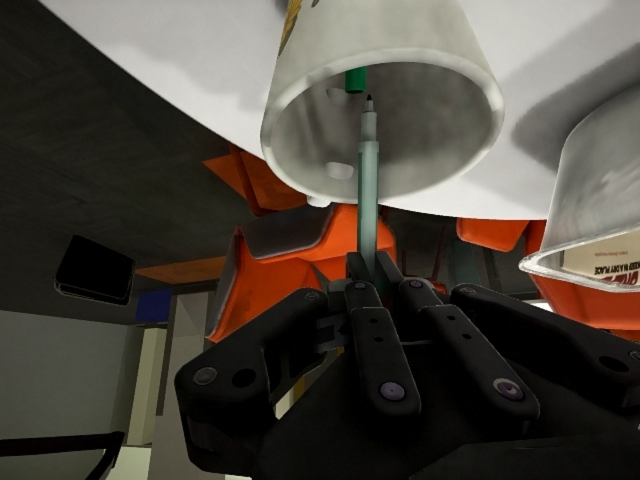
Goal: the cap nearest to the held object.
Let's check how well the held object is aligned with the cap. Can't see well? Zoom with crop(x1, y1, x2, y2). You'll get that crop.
crop(320, 80, 430, 190)
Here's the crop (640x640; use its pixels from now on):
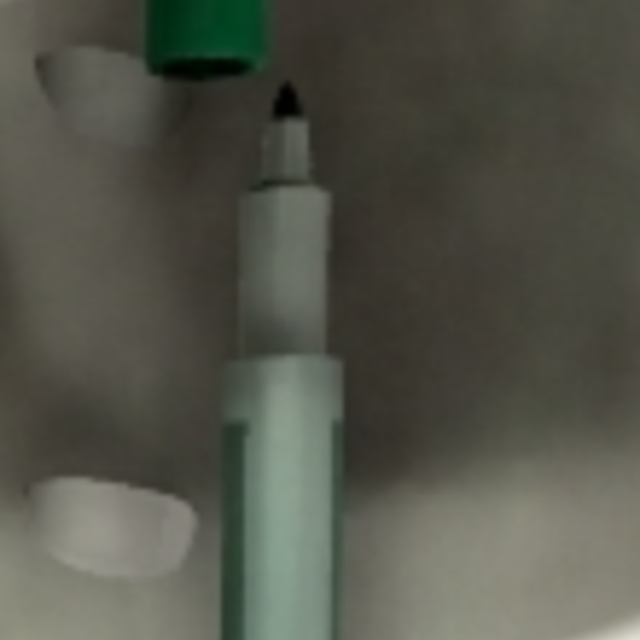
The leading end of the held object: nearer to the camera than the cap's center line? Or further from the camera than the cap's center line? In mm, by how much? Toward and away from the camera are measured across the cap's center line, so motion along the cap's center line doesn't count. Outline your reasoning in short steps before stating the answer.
Leading end at [287, 83], cap at [205, 68]
Gap along the axis ≈ 2.6 mm
Pushed straight in, it lands at [287, 48]
Its miss has a component of 17.2 px nearer to the camera
Scale that way ≈ 2.94 px/mm
Offset = 17.2 / 2.94 = 5.9 mm
Answer: 5.9 mm nearer
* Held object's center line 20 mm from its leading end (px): [283, 343]
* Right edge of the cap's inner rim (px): [249, 67]
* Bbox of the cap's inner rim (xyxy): [162, 58, 248, 78]
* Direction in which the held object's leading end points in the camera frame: [-0.01, -0.98, -0.20]
